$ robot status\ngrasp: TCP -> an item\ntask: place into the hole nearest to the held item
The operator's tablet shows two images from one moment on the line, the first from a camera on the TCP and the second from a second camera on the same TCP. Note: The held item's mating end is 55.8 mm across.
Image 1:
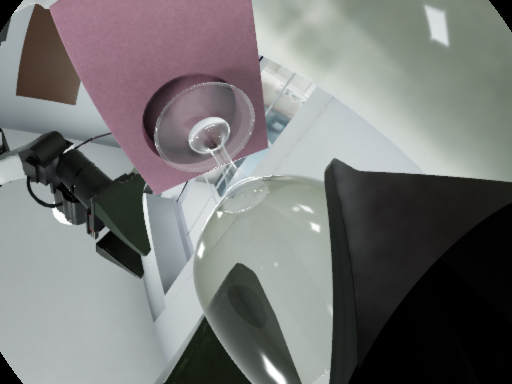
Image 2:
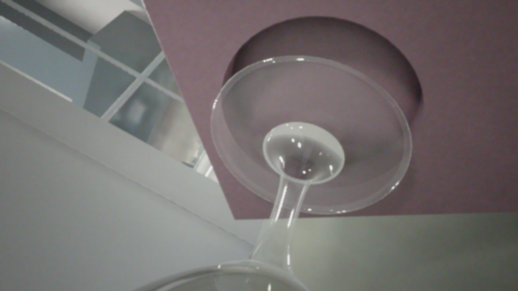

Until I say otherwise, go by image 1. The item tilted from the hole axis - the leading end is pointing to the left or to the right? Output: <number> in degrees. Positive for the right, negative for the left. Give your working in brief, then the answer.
Leading end at [206, 130]
50 mm back along its center line: [247, 200]
If it were straight, that would be at [240, 200]
The difference has a component of 6.9 px to the right
At about 2.67 px/mm, that's 6.9 / 2.67 = 2.6 mm
Its tail end leans asin(2.6 / 50) = 3° that way, so its leading end points to the left
Answer: -3
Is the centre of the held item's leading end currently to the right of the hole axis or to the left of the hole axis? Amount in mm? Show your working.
Leading end at [206, 130], hole at [194, 123]
Gap along the axis ≈ 7.0 mm
Pushed straight in, it lands at [203, 124]
Its miss has a component of 8.4 px to the right
Scale that way ≈ 1.81 px/mm
Offset = 8.4 / 1.81 = 4.6 mm
Answer: Right, 4.6 mm
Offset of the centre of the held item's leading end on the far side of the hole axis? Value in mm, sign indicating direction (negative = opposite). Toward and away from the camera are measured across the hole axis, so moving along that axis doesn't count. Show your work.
Image 1: leading end at [206, 130], hole at [194, 123]
Image 2: leading end at [306, 142], hole at [317, 113]
Let g be the gap along the axis, d the offset away from image 1's camera, and s the offset to the right in image 1
s ≈ 4.6 mm
In image 1 it looks 6.3 mm out along the axis: 0.51 g + 0.86 d - 0.03 s = 6.3
In image 2 it looks -1.1 mm across the axis (right is positive): -0.9 d + 0.43 s = -1.1
Solving: g = 6.9 mm, d = 3.4 mm
Answer: +3.4
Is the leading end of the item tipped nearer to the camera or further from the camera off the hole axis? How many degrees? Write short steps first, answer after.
If it were straight, the item would be seen about 34° from end-on
It's seen about 37° from end-on
Its tail end leans 37 - 34 = 3° further from the camera, so its leading end points nearer to the camera
Answer: Nearer, 3°
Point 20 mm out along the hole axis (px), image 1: [201, 142]
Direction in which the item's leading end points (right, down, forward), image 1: [-0.46, -0.72, 0.52]
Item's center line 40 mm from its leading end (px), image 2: [271, 260]
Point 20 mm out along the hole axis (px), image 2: [307, 156]
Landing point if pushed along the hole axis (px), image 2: [309, 128]
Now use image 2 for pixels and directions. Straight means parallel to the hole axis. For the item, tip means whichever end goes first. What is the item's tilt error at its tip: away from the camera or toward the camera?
The tip is off by 4° toward the camera.
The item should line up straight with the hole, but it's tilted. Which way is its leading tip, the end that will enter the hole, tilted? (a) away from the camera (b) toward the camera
b
